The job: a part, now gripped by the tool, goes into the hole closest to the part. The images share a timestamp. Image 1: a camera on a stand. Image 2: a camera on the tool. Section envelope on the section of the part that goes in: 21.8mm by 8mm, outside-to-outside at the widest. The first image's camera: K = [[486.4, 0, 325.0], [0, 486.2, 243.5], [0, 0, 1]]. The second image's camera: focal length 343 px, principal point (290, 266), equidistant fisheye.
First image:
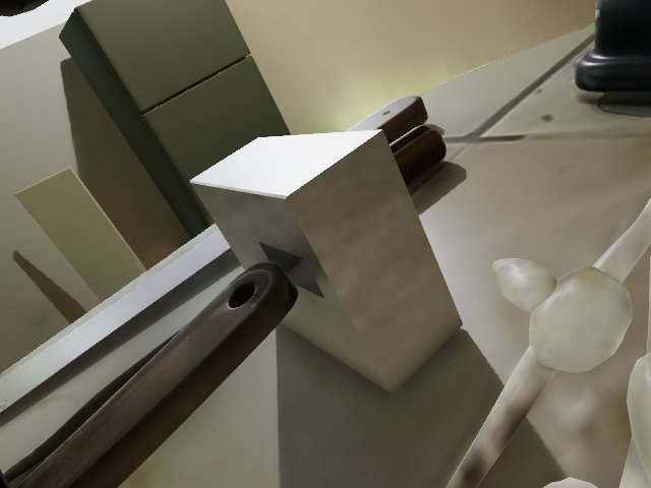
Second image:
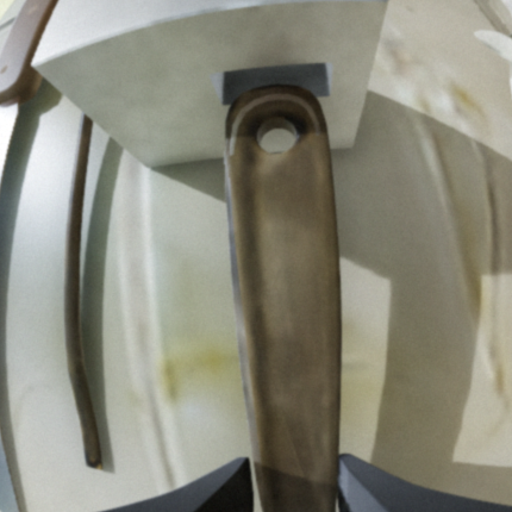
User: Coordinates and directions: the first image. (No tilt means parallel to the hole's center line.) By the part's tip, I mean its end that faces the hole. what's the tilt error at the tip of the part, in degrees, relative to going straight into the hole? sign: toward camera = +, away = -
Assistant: +4°
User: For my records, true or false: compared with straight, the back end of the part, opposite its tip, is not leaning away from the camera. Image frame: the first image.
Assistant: False
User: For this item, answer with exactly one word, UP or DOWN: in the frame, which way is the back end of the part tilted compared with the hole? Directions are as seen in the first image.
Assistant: DOWN
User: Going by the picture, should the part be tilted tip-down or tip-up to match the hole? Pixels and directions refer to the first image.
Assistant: tip-down
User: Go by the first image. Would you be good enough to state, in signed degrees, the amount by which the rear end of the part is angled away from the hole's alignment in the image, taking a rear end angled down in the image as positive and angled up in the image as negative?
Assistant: +7°
